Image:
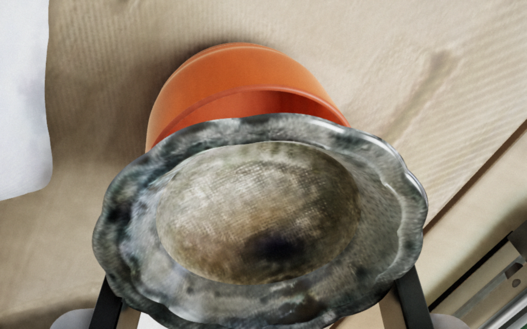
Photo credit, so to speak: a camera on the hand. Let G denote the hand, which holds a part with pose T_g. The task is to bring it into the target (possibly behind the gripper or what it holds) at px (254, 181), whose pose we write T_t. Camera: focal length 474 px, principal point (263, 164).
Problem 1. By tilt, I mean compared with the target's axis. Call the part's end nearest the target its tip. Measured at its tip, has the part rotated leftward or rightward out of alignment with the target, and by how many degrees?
Rightward, 6.5°
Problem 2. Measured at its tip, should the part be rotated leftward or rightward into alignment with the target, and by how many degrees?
Leftward, 6.5°
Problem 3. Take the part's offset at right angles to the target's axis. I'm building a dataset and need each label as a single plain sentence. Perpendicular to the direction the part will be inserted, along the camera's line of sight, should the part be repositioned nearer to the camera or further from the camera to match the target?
It should be repositioned further from the camera.
